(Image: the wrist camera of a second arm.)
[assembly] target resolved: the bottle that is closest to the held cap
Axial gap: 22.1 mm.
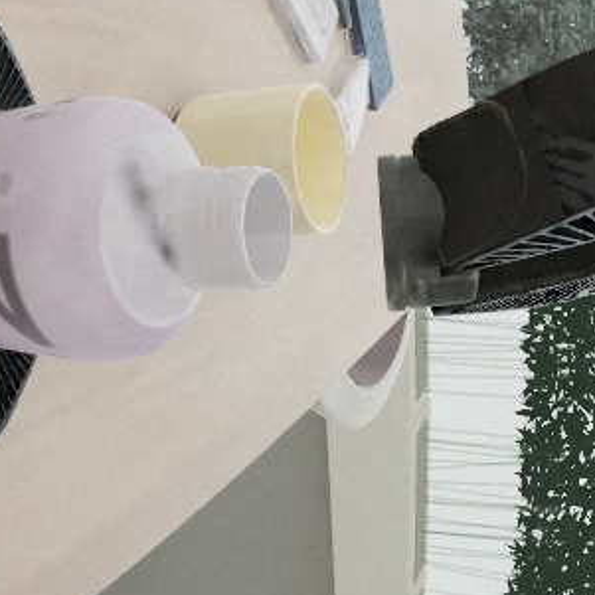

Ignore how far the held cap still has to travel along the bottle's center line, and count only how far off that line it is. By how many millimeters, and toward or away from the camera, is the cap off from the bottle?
5.6 mm away from the camera.
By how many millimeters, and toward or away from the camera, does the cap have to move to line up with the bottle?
5.6 mm toward the camera.
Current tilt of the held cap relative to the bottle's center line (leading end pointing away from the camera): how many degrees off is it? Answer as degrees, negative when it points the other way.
-15
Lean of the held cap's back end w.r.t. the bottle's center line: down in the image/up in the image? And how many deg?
up, 3°
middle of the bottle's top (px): x=268, y=228
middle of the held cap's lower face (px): x=382, y=233
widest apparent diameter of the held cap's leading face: 156 px
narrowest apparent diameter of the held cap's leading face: 2 px
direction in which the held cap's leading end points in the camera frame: [-0.98, 0.08, 0.19]
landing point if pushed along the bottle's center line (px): x=280, y=234
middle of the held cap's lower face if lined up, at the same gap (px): x=374, y=226
